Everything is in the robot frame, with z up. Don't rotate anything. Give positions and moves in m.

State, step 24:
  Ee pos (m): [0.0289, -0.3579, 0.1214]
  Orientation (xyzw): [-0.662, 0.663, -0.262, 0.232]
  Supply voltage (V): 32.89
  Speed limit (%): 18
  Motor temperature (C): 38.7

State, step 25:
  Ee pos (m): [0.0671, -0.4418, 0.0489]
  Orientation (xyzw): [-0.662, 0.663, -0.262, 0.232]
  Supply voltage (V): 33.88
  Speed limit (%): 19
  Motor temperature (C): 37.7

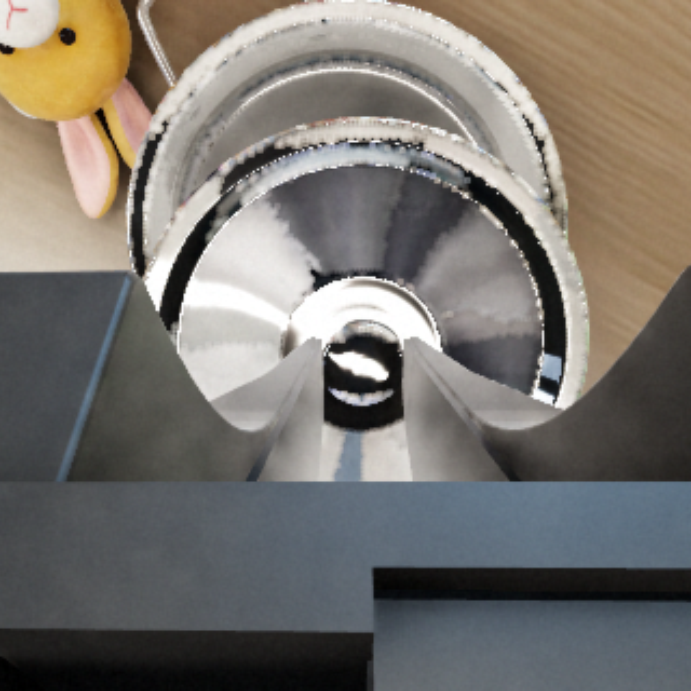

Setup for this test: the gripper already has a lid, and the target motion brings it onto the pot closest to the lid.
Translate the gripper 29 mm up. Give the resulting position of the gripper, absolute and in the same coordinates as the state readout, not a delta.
[0.0671, -0.4418, 0.0779]
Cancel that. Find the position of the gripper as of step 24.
[0.0289, -0.3579, 0.1214]
